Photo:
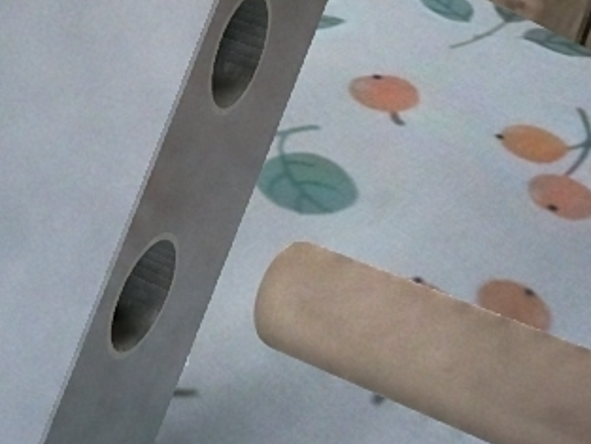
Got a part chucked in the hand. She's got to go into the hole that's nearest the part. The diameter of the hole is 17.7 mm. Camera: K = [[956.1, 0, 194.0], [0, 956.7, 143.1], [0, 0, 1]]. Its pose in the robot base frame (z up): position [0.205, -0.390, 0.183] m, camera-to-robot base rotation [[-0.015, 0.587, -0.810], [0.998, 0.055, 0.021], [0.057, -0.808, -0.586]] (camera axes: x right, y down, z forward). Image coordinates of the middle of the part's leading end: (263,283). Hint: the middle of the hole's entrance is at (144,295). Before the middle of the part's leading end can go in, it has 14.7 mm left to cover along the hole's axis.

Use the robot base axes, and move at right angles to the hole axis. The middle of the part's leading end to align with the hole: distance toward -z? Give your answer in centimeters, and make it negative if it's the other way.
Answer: 0.28
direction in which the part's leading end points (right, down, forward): [-0.87, -0.31, 0.38]
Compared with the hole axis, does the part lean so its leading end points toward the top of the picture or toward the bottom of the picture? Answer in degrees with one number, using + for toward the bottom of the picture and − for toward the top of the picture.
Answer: 1
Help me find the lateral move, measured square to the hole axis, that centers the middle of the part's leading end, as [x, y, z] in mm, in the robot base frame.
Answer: [8.0, -4.4, -2.8]
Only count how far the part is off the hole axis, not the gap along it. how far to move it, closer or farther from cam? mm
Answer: closer, 4.1 mm
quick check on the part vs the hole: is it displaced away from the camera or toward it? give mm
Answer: away from the camera, 4.1 mm
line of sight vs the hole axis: 69 deg
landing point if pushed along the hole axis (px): (177,246)
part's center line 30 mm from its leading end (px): (465,365)
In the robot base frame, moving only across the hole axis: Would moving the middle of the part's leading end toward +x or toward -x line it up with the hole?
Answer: +x
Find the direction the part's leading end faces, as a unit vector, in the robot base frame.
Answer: [-0.48, -0.88, -0.02]
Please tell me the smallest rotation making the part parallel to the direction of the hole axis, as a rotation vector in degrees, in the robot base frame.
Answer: [-1, 1, 0]
